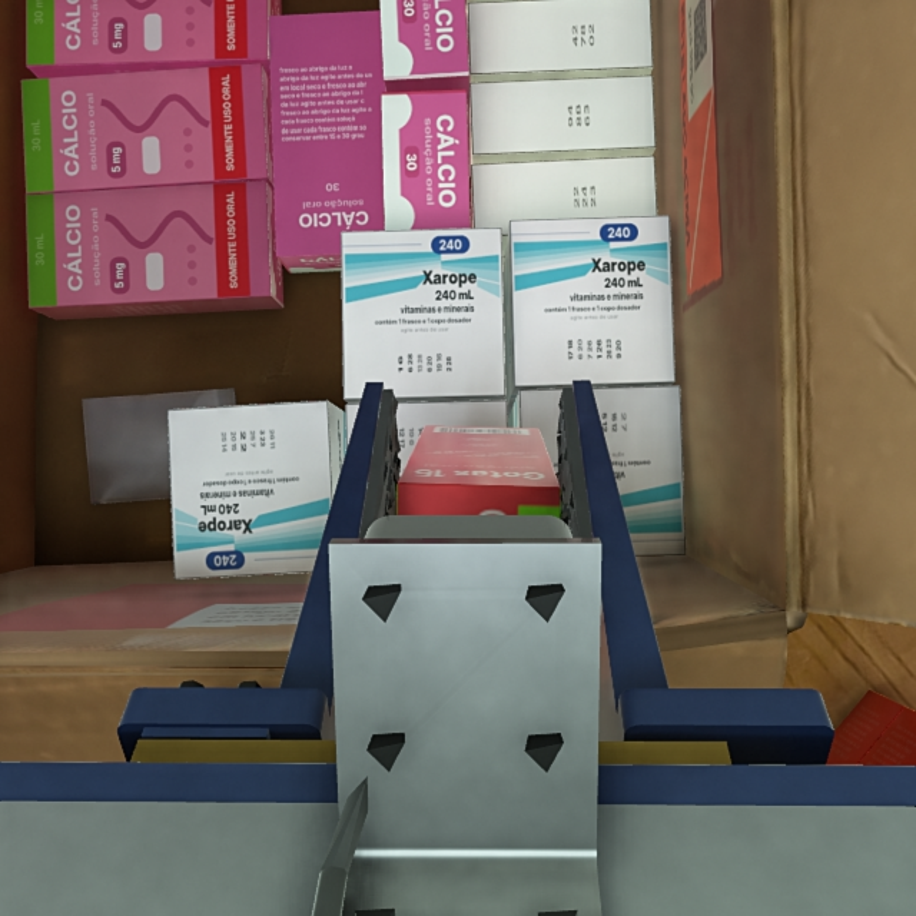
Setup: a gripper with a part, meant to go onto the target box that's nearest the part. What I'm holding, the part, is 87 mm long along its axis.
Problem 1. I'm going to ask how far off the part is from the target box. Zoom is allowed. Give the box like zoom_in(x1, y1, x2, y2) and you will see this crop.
zoom_in(190, 270, 700, 780)
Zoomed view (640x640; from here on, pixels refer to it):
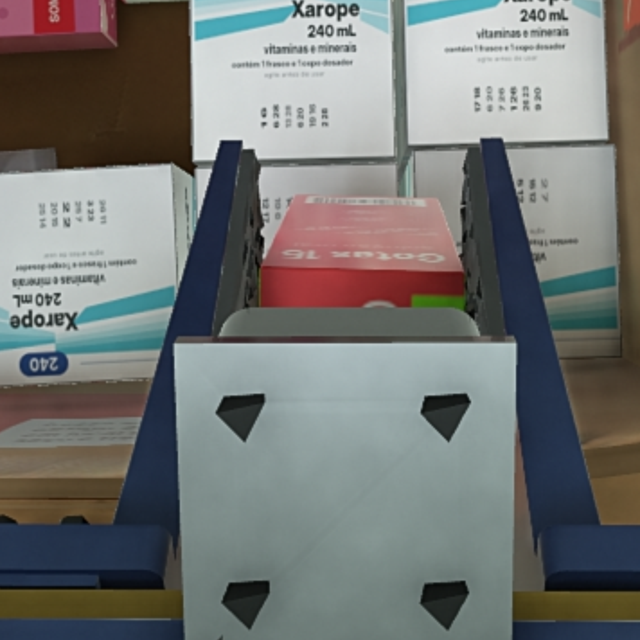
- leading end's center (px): (364, 280)
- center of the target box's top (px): (298, 271)
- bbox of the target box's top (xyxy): [193, 161, 404, 382]
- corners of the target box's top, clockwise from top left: (193, 166), (399, 161), (404, 378), (197, 382)
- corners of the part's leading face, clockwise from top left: (293, 194), (439, 197), (433, 365), (290, 361)
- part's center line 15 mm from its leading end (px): (363, 294)
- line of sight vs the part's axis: 11.5 deg
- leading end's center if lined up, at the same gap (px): (279, 265)
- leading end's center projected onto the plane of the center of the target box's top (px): (363, 283)
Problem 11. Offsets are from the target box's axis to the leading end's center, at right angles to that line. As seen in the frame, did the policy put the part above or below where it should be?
Below
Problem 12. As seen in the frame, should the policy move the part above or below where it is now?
Above
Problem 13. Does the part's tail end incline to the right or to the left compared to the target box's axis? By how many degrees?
0.7 deg left
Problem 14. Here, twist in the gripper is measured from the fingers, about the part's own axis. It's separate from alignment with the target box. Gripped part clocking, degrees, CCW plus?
-1.8°
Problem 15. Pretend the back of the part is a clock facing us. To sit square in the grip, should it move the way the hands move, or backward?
It should move backward, 1.8°.
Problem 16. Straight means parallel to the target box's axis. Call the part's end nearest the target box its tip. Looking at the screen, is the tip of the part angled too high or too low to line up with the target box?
Too high
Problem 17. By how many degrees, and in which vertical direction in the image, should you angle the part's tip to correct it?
12.0° down
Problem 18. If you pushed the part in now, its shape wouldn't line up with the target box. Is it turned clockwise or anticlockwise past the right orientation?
It's turned clockwise past it.
